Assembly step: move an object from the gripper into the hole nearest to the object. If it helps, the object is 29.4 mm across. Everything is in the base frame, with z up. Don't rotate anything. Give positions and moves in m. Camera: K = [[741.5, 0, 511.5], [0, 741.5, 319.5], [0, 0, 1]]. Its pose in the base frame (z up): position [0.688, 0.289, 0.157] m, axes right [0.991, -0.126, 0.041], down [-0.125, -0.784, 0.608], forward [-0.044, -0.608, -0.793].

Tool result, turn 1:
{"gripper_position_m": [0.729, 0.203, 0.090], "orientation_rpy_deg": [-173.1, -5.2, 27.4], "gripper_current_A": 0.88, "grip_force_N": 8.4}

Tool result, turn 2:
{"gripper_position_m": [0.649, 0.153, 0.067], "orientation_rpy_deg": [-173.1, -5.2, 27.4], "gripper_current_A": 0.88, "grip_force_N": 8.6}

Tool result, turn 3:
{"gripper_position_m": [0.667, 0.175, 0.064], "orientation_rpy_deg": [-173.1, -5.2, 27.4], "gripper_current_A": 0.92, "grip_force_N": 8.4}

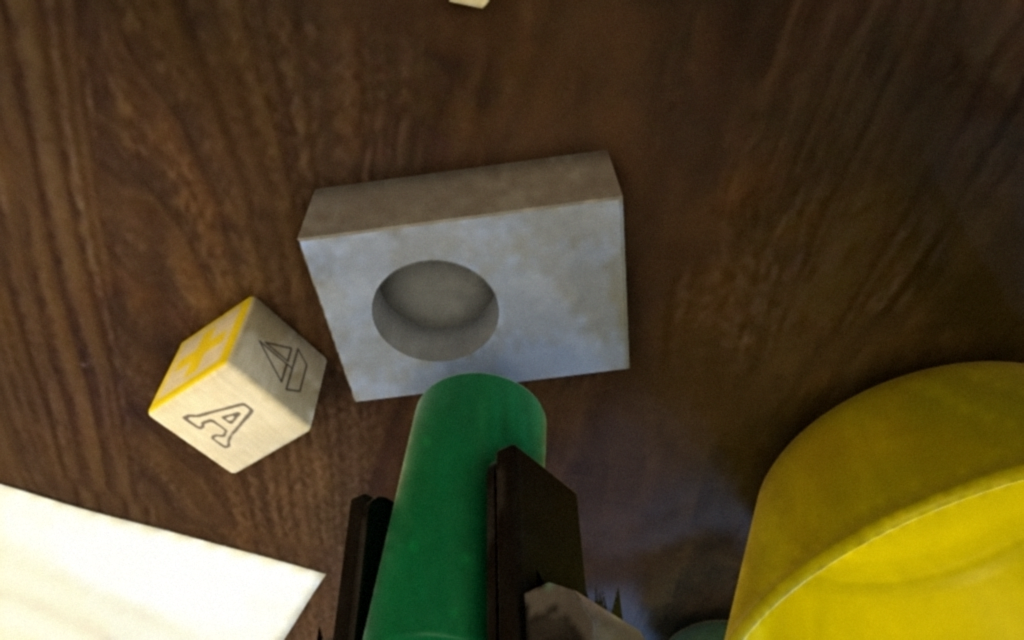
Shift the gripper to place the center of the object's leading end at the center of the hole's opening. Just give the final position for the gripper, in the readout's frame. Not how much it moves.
[0.658, 0.187, 0.039]
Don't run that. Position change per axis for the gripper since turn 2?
[0.018, 0.022, -0.003]
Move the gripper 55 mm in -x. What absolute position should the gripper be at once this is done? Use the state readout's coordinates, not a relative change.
[0.612, 0.175, 0.064]
